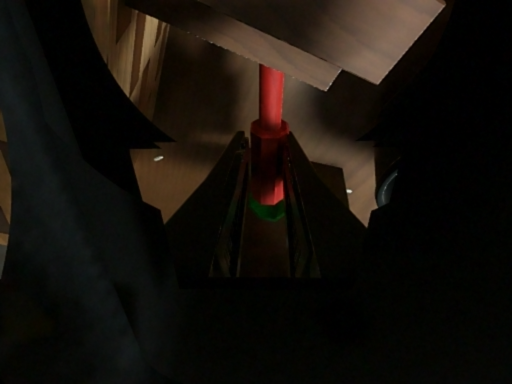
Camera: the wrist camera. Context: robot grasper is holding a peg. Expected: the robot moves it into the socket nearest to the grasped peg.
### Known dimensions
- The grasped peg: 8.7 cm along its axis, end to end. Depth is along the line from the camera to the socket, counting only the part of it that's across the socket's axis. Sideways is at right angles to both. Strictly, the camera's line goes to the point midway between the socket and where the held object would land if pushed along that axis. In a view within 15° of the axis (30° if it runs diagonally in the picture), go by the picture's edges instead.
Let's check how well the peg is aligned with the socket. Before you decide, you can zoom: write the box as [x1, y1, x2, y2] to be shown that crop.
[200, 90, 350, 240]
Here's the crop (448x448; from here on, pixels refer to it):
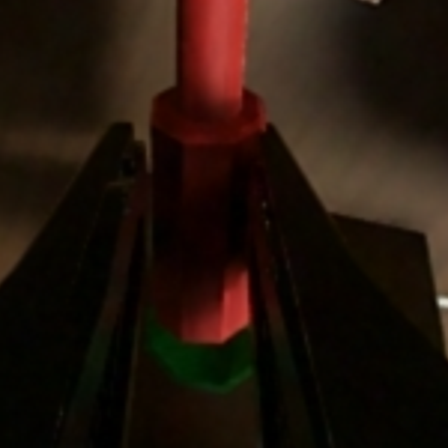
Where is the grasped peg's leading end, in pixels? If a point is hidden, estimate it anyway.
(201, 311)
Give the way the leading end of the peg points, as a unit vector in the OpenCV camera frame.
[0.00, 0.71, 0.71]
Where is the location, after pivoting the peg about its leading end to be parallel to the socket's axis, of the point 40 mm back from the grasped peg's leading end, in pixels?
(298, 114)
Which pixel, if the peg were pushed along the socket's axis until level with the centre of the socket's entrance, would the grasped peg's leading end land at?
(188, 337)
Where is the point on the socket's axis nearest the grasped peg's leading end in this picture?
(215, 313)
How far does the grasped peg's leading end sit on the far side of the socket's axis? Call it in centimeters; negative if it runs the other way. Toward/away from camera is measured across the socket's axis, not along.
-0.09
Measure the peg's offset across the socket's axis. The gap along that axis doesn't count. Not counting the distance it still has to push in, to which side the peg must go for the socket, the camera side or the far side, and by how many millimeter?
To the far side, 0.9 mm.
